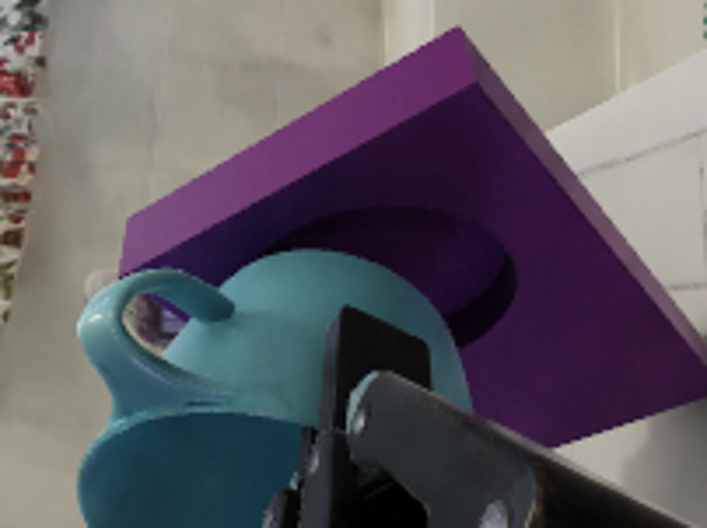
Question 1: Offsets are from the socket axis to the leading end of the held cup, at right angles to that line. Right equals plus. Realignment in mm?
14 mm
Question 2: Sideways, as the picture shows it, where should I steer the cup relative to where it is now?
Further right
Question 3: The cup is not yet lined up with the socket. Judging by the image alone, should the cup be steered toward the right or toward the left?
Toward the right
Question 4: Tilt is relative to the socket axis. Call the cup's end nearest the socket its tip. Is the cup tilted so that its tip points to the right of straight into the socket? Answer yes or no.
yes
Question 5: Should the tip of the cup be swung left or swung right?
It should be swung left.
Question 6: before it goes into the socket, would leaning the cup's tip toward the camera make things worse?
no
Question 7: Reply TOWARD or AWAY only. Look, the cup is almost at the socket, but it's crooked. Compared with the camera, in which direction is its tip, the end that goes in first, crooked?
AWAY
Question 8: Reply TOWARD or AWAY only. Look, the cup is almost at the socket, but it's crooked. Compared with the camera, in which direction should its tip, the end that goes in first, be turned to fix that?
TOWARD
